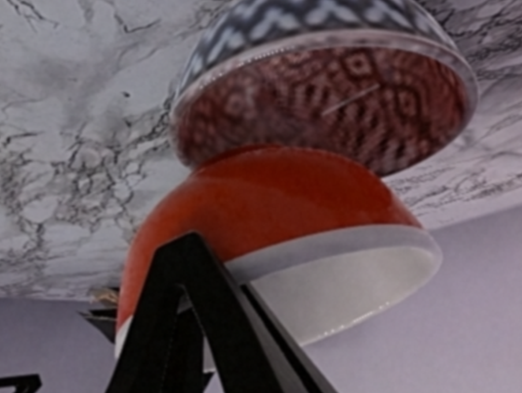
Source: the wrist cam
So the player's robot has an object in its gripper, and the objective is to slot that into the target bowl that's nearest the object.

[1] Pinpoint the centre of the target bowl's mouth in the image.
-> (319, 140)
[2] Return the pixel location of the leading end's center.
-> (242, 180)
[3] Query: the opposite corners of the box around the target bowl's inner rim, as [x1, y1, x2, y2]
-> [176, 47, 470, 192]
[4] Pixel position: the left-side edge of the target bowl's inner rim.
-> (180, 154)
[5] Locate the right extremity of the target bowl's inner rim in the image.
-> (463, 124)
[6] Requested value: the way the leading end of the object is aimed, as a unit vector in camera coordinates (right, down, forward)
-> [-0.27, -0.79, 0.56]
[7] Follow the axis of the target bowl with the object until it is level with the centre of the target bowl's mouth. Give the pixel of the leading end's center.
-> (241, 165)
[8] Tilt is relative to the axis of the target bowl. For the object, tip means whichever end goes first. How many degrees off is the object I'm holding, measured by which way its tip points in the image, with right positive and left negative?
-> -12.8°
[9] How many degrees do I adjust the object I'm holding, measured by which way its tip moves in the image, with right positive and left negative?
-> 12.8°
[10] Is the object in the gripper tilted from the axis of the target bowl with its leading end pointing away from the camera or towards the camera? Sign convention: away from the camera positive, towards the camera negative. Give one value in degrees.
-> 6.7
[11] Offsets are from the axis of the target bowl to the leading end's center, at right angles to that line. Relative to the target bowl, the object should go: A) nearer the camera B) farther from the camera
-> A
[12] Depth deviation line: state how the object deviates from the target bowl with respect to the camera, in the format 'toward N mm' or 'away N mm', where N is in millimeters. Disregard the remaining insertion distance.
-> away 16.9 mm
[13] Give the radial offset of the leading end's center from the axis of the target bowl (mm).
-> 37.6 mm
